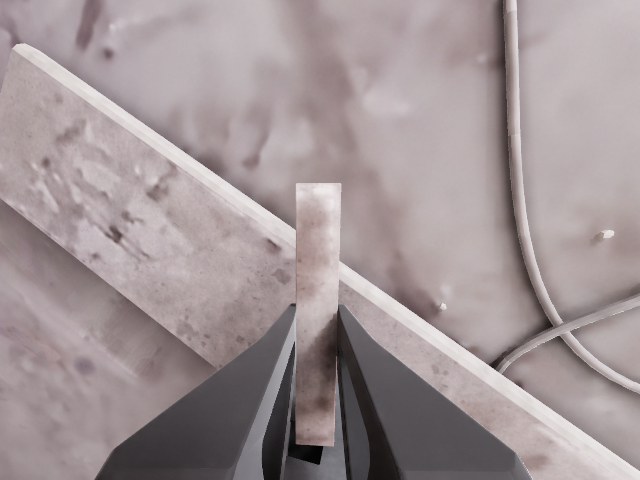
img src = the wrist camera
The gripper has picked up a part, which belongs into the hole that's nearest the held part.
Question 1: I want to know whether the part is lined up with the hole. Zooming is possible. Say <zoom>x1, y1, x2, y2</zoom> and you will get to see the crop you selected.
<zoom>200, 260, 420, 480</zoom>
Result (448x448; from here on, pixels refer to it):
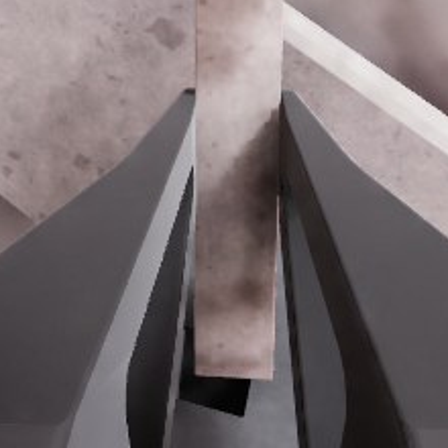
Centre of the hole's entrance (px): (212, 368)
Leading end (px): (235, 347)
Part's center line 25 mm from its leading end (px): (236, 242)
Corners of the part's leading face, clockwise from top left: (202, 317), (271, 320), (272, 381), (194, 377)
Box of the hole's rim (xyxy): [161, 325, 257, 417]
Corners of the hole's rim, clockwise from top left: (185, 325), (257, 345), (243, 417), (161, 394)
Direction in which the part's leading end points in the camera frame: [-0.02, 0.99, 0.17]
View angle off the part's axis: 46°
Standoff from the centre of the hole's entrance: 6.4 mm
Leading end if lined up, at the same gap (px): (215, 345)
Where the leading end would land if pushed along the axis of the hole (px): (232, 370)
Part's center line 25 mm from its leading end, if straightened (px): (248, 250)

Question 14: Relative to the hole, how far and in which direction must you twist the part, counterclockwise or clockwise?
Twist it 9° clockwise.

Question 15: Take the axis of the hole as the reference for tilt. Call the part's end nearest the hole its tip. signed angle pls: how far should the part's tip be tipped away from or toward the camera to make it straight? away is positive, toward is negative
+4°

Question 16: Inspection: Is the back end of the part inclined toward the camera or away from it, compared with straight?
The back end is inclined 4° away from the camera.

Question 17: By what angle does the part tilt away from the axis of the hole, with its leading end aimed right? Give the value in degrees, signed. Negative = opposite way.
6

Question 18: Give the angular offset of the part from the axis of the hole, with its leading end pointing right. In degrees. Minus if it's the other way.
6
